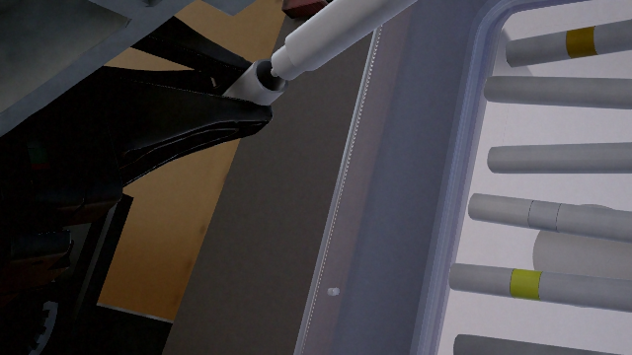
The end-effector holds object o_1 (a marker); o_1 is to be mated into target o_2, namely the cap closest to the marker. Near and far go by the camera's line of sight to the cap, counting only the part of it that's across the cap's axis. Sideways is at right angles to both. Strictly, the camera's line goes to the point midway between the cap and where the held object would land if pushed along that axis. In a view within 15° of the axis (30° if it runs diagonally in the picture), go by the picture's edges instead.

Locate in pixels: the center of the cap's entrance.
(270, 75)

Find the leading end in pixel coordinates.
(272, 74)

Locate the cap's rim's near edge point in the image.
(261, 84)

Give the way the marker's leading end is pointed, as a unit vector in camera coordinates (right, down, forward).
[-0.63, 0.32, 0.70]

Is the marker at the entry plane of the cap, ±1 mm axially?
yes

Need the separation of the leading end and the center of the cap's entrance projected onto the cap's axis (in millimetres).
1

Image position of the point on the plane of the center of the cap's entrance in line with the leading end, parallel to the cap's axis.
(271, 75)

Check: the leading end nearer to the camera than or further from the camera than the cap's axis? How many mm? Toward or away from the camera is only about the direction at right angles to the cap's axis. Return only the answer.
0 mm

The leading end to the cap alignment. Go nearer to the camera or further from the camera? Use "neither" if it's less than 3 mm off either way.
neither

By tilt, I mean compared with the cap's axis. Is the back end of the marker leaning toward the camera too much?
No
